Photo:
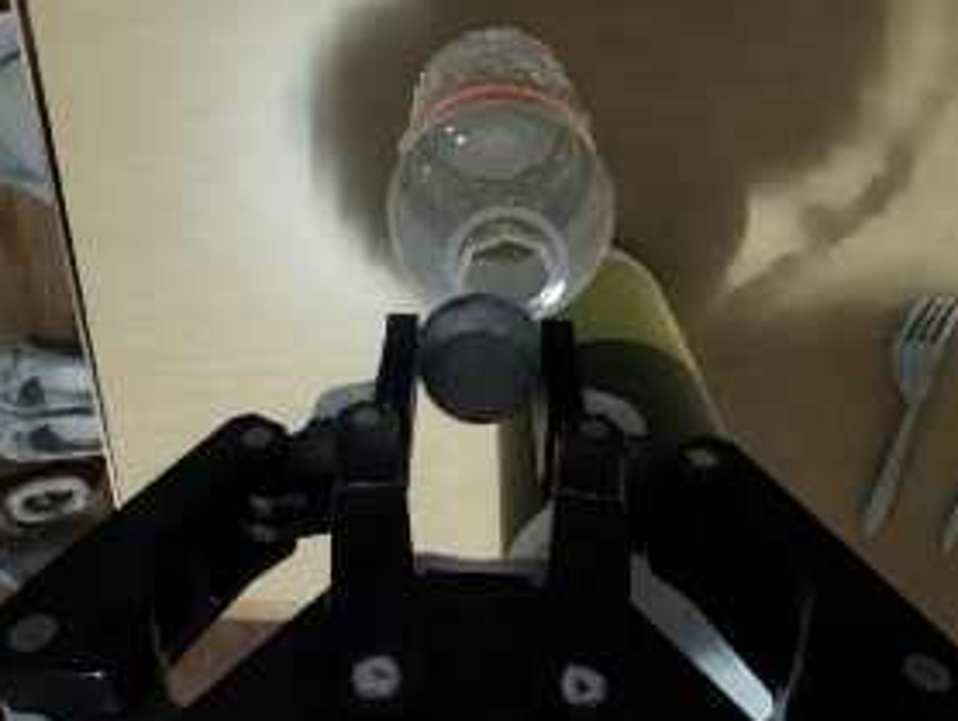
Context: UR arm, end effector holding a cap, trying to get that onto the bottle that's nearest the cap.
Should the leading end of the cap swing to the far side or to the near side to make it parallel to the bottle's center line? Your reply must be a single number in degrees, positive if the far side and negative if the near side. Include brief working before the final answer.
Leading end at (480, 350)
10 mm back along its center line: (479, 375)
If it were straight, that would be at (480, 372)
The difference has a component of 2.9 px to the far side
At about 4.0 px/mm, that's 2.9 / 4.0 = 0.7 mm
Its tail end leans asin(0.7 / 10) = 4° that way, so its leading end points to the near side
Answer: 4
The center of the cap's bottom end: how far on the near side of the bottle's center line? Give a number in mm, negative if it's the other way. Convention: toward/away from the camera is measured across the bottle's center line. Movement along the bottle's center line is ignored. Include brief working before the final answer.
Leading end at (480, 350), bottle at (507, 282)
Gap along the axis ≈ 15.4 mm
Pushed straight on, it lands at (480, 320)
Its miss has a component of 37.6 px to the far side
Scale that way ≈ 3.76 px/mm
Offset = 37.6 / 3.76 = 10.0 mm
Answer: -10.0
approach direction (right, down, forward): [0.02, -0.44, 0.90]
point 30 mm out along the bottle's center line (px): (511, 340)
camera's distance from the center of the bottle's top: 20.6 cm
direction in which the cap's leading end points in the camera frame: [0.03, -0.51, 0.86]
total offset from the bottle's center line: 12.1 mm
